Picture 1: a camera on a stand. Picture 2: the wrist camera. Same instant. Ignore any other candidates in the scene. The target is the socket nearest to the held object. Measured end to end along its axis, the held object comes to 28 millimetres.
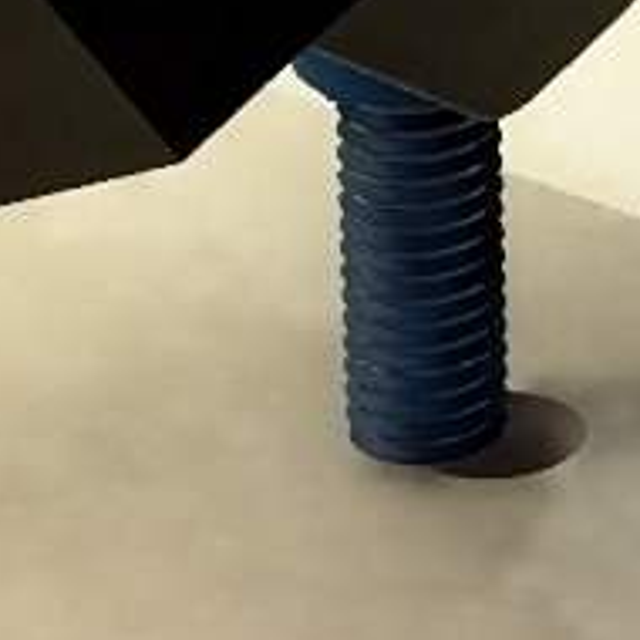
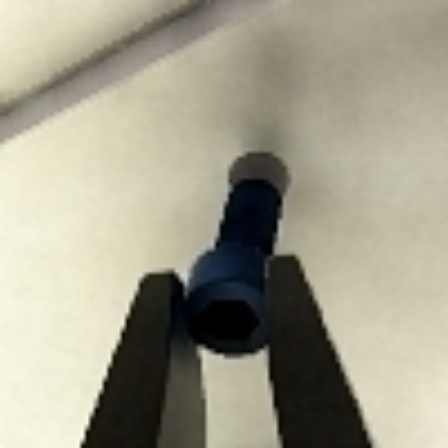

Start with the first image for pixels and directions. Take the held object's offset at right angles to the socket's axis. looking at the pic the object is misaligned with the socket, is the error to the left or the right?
to the left

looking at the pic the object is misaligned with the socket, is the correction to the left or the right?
to the right

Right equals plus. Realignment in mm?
3 mm

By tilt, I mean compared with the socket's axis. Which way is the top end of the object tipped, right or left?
It's tipped right.

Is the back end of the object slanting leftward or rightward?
It slants rightward.

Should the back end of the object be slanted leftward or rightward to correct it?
It should be slanted leftward.
